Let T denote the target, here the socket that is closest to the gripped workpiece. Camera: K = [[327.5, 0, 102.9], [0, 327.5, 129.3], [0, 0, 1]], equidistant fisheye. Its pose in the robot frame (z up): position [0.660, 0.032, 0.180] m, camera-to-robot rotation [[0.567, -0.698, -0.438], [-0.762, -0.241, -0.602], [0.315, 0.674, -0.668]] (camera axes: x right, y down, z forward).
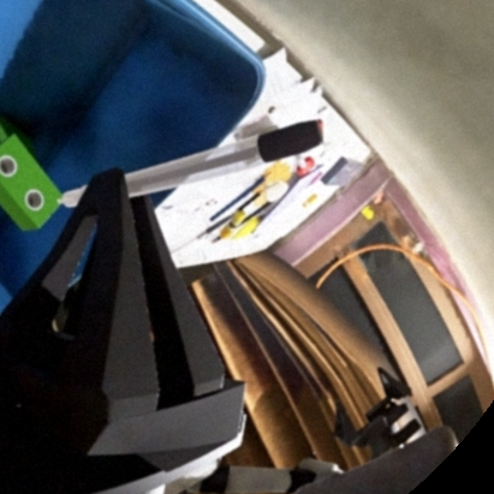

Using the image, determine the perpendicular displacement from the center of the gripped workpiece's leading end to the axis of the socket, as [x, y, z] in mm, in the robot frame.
[2.2, -2.3, -4.2]
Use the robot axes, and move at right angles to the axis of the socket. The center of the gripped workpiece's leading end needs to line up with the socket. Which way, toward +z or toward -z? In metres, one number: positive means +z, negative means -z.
-0.0042
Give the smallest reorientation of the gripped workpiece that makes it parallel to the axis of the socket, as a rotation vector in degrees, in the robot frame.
[0, 1, -1]
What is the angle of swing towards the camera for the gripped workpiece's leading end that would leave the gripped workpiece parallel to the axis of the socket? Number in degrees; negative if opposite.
1
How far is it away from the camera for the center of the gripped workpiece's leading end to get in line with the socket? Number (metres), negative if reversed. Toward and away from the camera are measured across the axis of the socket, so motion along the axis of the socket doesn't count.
0.0037
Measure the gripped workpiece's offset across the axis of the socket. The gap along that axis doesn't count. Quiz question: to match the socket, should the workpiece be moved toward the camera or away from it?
Away from it
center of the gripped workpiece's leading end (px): (58, 201)
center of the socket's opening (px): (34, 199)
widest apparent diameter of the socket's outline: 17 px
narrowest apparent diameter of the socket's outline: 14 px
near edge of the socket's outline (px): (27, 201)
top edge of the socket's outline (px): (32, 191)
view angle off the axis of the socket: 30°
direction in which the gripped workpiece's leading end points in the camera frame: [-0.63, 0.29, 0.72]
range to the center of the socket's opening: 17.9 cm
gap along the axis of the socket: 0.0276 m
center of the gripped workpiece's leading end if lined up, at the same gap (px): (62, 192)
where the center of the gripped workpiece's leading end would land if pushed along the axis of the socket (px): (30, 207)
